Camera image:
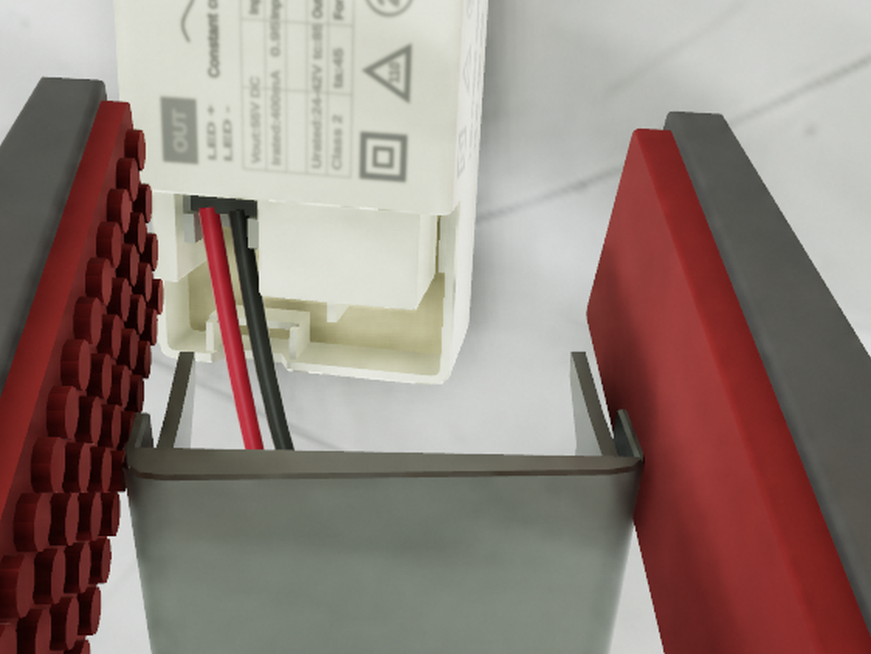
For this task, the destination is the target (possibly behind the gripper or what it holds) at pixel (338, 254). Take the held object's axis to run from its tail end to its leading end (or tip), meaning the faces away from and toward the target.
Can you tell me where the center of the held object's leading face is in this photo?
[384, 449]
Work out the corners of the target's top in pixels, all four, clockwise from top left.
[256, 196], [421, 207], [418, 311], [259, 298]
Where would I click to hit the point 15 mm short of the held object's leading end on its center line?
[388, 564]
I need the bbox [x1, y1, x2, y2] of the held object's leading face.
[179, 351, 585, 540]
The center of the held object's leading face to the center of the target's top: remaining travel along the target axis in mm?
32 mm
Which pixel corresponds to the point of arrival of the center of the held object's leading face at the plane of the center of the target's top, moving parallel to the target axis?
[436, 337]
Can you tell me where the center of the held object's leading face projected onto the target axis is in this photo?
[254, 343]
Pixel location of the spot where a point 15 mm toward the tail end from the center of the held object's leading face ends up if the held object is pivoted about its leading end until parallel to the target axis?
[346, 531]
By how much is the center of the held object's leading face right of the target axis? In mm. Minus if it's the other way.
+12
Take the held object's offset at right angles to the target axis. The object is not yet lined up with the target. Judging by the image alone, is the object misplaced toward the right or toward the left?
Toward the right
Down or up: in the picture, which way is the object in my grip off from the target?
down
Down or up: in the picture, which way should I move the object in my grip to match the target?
up
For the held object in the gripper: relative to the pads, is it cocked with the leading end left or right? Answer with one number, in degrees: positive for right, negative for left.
0
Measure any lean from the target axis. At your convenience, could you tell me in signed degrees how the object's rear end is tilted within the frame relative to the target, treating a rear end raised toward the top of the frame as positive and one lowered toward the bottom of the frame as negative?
-12°
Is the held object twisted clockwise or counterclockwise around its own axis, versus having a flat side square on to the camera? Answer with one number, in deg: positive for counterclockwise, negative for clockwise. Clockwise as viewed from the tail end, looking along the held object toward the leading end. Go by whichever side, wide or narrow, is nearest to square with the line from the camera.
-3
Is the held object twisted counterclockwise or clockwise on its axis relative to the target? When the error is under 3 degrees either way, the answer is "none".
none
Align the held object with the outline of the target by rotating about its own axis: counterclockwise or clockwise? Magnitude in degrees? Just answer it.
counterclockwise, 1 degree
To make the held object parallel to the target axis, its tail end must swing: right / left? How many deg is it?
left, 12 degrees
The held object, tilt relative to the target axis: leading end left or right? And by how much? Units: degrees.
left, 12 degrees
